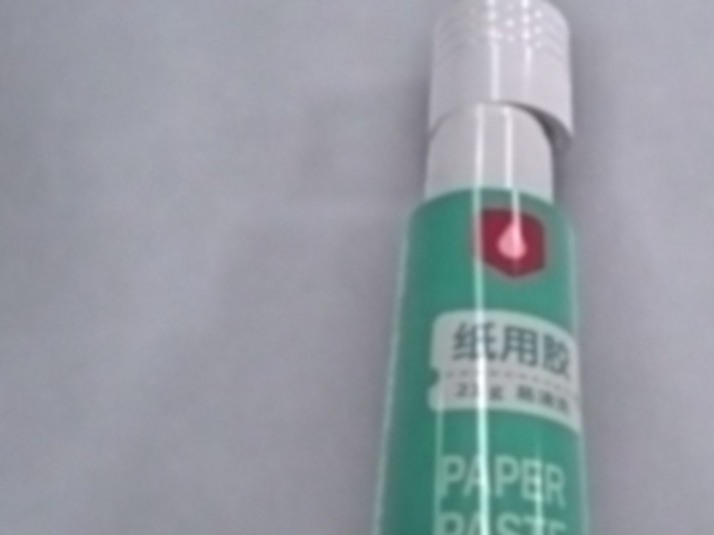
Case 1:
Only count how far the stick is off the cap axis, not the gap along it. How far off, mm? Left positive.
1.7 mm
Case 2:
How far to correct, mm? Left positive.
-1.7 mm
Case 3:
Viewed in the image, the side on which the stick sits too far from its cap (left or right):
Left
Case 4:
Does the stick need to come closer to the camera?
No.
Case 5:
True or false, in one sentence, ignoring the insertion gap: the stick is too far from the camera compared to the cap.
False, it is not too far from the camera.
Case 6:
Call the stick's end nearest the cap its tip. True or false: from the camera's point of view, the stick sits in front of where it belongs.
True
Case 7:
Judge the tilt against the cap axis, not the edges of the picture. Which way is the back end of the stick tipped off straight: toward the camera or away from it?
The back end is tipped toward the camera.
